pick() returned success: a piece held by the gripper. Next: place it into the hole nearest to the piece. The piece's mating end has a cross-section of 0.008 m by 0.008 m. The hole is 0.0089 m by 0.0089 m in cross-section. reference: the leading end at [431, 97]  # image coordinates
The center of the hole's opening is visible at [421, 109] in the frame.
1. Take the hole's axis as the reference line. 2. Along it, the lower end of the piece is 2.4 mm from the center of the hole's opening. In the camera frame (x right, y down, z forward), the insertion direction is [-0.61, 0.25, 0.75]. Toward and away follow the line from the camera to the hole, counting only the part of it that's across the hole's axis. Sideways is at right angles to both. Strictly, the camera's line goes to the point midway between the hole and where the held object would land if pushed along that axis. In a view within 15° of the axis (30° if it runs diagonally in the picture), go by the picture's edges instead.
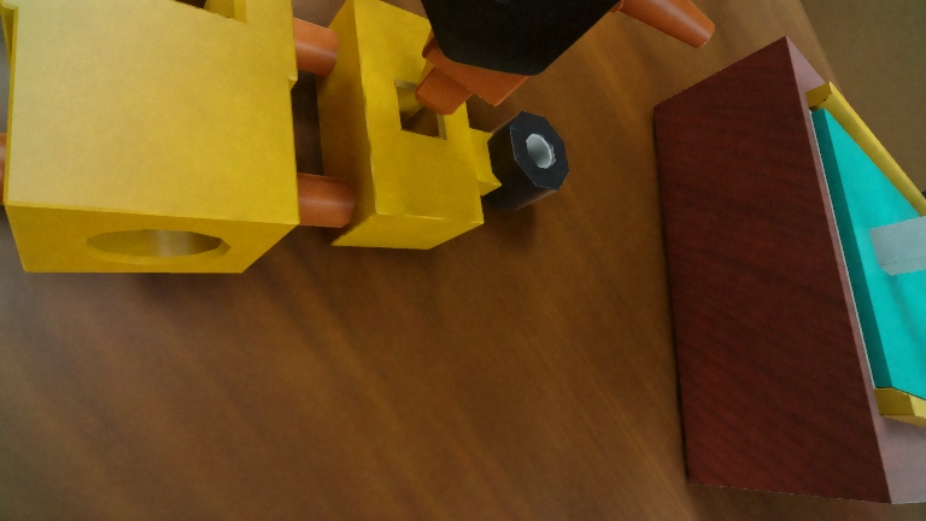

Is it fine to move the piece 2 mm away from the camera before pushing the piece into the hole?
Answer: Not yet. That move goes the wrong way. Tilt the piece's rear end 5° down in the image and 2° away from the camera, pivoting on its leading end. Twist it 26° counterclockwise, as seen from its rear end. Move the piece 2 mm towards the camera. Then push it straight in.

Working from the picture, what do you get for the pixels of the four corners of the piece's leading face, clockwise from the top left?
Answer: [420, 74], [450, 94], [441, 120], [410, 100]

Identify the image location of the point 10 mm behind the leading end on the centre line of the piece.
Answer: [458, 65]

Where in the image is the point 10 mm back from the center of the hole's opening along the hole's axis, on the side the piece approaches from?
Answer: [451, 82]

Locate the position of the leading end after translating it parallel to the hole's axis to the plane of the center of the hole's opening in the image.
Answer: [424, 103]

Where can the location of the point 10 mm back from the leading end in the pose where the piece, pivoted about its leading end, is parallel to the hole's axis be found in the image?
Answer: [463, 68]
